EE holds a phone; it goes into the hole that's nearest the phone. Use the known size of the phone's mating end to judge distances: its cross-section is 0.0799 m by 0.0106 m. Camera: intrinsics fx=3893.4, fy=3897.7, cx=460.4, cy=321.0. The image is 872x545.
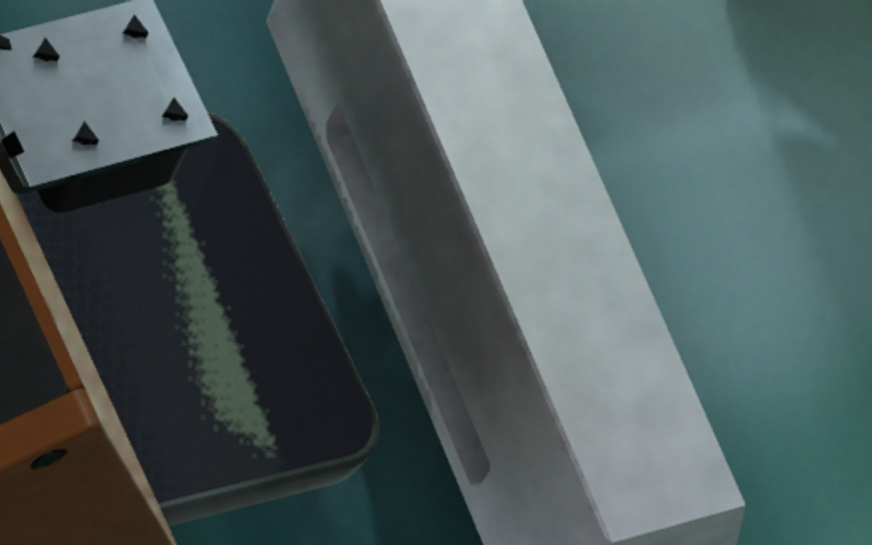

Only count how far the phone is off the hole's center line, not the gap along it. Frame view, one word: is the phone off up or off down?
up

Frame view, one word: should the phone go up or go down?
down

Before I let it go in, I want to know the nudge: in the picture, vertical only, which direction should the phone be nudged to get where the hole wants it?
Down

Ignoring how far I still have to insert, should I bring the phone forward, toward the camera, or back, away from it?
I should bring it forward.

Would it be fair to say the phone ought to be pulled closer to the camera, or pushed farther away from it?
pulled

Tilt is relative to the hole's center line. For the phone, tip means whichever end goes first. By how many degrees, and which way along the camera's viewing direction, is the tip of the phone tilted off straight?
14.5° away from the camera

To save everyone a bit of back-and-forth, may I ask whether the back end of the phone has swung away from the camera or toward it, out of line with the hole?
Toward
